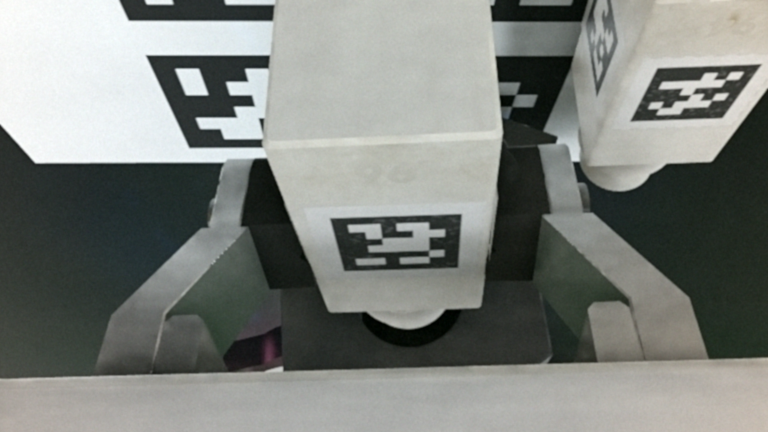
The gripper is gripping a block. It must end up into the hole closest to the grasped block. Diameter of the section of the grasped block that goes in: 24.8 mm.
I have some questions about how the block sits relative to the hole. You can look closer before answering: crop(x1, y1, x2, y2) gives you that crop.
crop(180, 12, 600, 432)
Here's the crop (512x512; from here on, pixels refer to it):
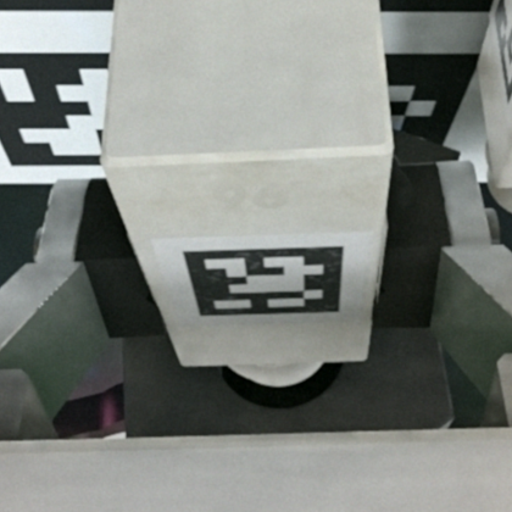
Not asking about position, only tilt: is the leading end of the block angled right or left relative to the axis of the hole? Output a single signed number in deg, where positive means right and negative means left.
0
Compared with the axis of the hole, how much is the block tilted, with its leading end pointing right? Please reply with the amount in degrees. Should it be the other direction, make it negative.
0
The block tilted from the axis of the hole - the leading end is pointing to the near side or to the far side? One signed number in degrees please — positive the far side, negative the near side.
-5
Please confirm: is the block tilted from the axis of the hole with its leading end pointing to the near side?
Yes
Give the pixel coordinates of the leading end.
(278, 337)
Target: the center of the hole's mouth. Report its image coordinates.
(279, 342)
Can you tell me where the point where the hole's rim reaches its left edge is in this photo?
(213, 349)
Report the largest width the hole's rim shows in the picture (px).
133
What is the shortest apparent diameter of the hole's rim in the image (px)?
127
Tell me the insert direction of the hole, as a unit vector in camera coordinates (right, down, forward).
[0.06, 0.40, 0.91]
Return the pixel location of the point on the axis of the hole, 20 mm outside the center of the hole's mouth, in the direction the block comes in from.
(275, 308)
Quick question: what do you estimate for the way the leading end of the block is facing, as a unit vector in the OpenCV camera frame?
[0.07, 0.47, 0.88]
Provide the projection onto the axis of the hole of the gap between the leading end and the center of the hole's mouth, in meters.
0.0030
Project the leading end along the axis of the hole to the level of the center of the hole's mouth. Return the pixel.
(279, 342)
